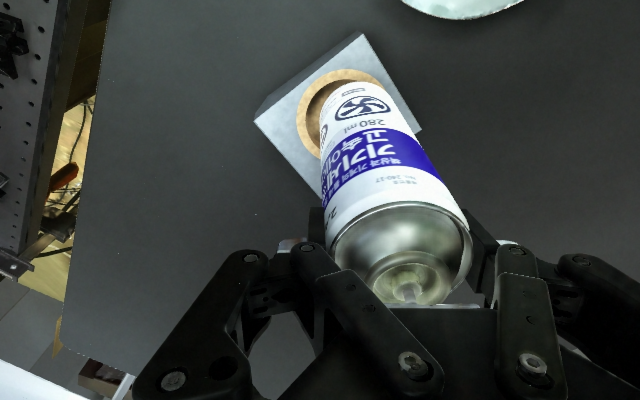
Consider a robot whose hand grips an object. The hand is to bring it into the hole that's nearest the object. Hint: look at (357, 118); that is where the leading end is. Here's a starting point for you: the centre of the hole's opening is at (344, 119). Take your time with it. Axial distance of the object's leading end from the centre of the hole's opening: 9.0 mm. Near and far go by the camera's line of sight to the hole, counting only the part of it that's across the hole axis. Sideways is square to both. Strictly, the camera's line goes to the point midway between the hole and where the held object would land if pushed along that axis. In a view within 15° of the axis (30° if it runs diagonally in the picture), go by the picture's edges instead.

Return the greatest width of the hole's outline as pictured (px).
80 px
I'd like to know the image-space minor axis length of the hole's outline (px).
75 px
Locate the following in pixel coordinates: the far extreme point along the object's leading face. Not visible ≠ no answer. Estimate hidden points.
(373, 147)
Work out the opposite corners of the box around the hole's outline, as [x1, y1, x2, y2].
[305, 79, 383, 156]
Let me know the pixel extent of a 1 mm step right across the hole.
1.2
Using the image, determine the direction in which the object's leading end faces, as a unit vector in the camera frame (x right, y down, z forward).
[-0.01, -0.54, 0.84]
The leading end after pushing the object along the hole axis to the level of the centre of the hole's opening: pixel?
(355, 115)
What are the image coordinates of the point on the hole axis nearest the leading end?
(346, 123)
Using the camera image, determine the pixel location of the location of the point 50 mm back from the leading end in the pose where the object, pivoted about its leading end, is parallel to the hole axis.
(370, 139)
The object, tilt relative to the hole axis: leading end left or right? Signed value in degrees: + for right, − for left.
5
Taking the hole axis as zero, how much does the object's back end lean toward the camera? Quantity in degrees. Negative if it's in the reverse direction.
-1
